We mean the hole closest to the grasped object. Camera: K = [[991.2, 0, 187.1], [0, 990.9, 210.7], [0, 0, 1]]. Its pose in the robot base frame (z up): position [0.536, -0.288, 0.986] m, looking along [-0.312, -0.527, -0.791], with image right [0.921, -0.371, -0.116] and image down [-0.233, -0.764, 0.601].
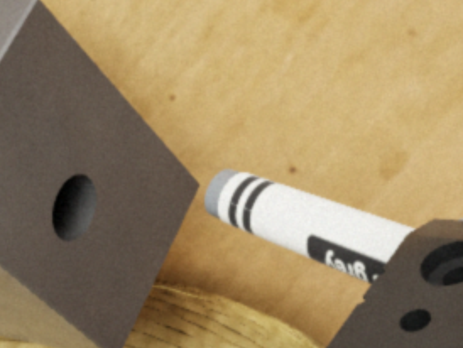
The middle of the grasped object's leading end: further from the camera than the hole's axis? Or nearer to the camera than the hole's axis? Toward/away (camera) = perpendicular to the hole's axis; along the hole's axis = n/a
Further

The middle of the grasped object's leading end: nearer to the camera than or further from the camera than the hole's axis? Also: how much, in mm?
Further, 5.3 mm

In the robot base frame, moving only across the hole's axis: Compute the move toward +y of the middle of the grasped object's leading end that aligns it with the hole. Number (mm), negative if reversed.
0.2

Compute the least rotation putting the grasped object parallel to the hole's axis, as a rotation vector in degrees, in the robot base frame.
[2, 19, -4]

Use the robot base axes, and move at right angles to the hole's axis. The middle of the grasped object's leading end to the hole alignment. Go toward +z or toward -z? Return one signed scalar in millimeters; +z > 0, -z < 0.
6.2

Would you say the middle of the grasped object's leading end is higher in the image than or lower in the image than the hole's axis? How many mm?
Higher, 4.5 mm

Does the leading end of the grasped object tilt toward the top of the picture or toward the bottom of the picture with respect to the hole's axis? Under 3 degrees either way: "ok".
Up

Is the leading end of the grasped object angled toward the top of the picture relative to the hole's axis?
Yes

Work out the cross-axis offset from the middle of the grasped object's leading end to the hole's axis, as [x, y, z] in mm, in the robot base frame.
[-3.2, 0.2, 6.2]

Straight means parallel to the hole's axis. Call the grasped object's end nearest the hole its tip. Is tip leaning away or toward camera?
away

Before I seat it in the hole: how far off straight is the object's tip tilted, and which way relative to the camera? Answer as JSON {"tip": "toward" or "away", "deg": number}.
{"tip": "away", "deg": 17}
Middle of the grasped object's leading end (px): [219, 191]
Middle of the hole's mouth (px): [74, 207]
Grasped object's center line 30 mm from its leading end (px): [341, 236]
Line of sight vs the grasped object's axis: 36 degrees
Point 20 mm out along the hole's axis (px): [161, 215]
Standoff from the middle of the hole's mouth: 27.4 mm
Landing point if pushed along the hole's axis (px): [98, 183]
